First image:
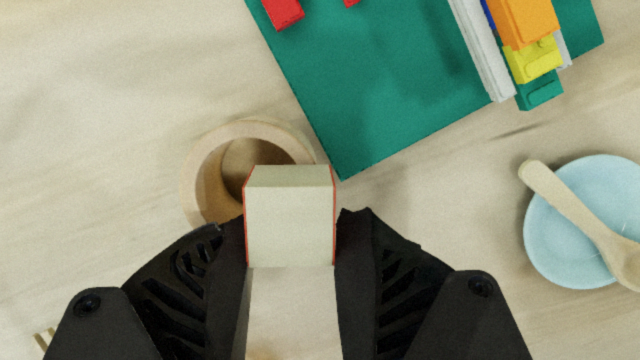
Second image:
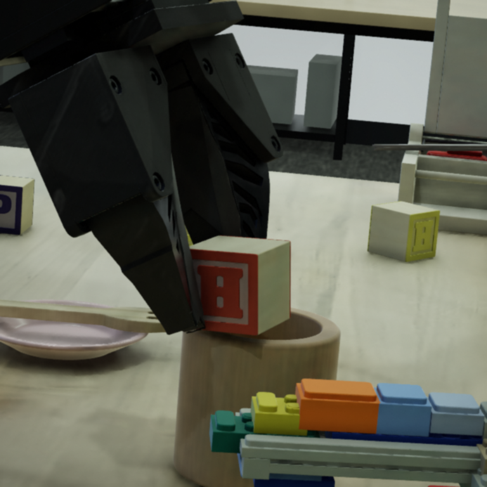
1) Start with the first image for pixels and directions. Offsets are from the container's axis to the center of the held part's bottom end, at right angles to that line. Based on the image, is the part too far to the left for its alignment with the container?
No
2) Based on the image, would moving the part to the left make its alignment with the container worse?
No
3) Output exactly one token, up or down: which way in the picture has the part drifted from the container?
down
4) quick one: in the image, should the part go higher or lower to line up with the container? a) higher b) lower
a
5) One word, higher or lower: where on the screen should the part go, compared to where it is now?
higher
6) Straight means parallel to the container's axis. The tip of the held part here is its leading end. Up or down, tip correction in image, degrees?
Down 5°
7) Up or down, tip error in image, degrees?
Up 5°
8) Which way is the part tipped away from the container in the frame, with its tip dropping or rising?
rising
